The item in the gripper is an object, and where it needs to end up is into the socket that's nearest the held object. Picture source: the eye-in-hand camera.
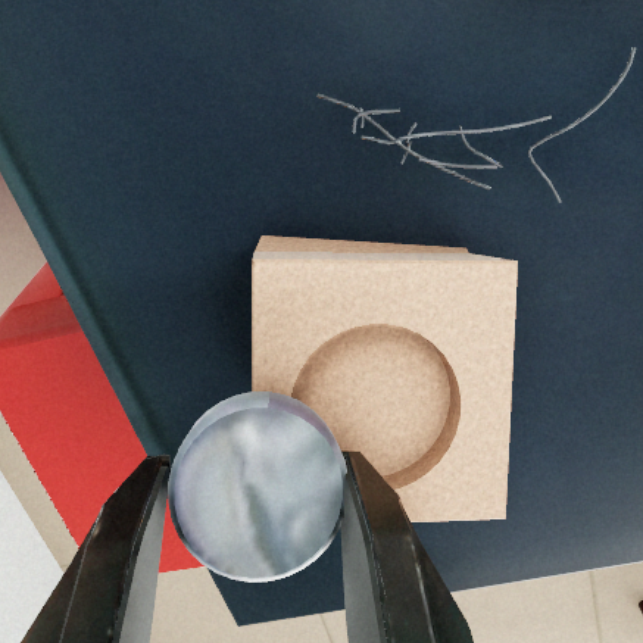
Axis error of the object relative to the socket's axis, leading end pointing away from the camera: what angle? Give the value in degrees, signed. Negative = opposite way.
8
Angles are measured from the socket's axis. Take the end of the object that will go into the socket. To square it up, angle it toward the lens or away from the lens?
Toward the lens
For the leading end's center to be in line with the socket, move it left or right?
right
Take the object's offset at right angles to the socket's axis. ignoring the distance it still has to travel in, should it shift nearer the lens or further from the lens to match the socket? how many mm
nearer the lens, 5.5 mm
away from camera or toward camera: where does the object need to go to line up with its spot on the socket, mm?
toward camera, 5.5 mm
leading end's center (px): (260, 473)
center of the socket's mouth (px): (376, 409)
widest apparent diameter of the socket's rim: 174 px
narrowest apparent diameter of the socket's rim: 165 px
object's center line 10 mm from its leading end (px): (259, 487)
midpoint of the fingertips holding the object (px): (260, 457)
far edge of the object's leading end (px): (281, 553)
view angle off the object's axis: 16°
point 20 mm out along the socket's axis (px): (396, 442)
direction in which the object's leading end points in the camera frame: [-0.09, 0.04, 1.00]
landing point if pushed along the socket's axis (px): (260, 465)
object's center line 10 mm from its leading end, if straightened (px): (259, 494)
